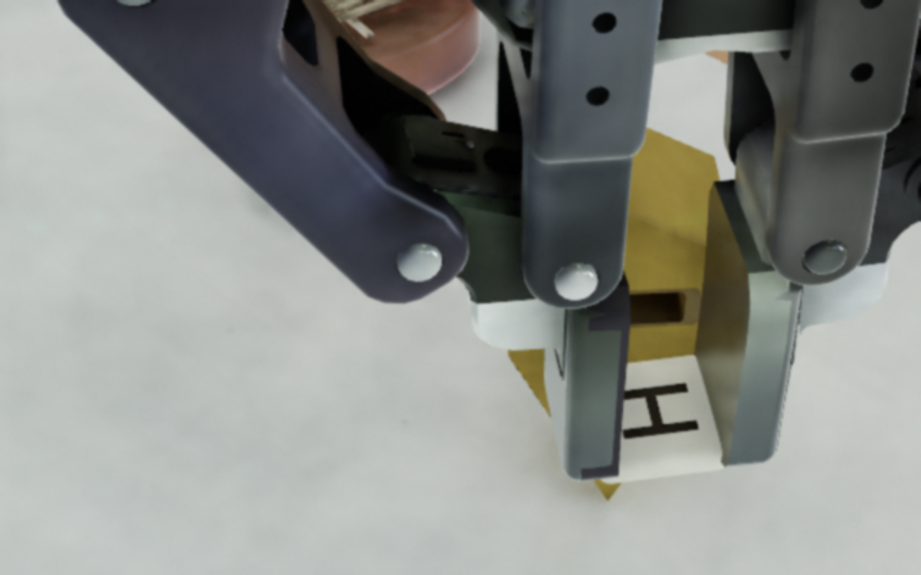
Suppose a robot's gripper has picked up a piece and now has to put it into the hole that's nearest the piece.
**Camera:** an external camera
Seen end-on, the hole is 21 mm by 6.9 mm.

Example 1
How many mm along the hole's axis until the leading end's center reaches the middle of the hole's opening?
16 mm
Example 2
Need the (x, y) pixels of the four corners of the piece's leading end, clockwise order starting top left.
(578, 366), (701, 351), (699, 370), (578, 386)
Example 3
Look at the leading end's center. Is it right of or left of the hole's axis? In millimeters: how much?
2 mm right
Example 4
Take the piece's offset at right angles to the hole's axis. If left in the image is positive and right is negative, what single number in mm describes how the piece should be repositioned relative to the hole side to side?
+2 mm
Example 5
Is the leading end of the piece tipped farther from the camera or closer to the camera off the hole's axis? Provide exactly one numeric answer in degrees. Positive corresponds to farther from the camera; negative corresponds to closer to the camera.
-4
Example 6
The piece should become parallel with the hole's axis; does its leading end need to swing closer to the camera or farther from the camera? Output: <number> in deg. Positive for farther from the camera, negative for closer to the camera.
4
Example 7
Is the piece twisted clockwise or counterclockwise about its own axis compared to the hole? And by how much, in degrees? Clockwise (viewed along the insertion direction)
2° counterclockwise
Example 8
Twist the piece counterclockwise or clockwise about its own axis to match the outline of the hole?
Clockwise
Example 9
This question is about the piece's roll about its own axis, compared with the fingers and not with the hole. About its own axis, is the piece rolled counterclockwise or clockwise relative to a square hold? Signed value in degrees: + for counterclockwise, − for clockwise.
2
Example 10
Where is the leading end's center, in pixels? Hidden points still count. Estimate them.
(639, 368)
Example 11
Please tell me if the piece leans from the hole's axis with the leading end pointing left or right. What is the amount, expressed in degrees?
4° left
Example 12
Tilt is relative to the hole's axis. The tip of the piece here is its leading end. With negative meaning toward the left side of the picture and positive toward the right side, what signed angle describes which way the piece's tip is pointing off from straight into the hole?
-4°
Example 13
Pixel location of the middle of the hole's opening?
(620, 309)
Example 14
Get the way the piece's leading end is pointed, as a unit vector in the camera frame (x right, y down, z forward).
[-0.11, -0.73, 0.67]
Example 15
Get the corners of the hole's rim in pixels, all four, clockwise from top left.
(555, 297), (686, 291), (683, 322), (555, 327)
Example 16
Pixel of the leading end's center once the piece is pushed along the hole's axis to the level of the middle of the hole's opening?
(627, 294)
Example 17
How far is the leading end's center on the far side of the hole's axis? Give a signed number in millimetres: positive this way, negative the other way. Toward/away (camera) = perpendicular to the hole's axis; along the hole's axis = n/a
-3
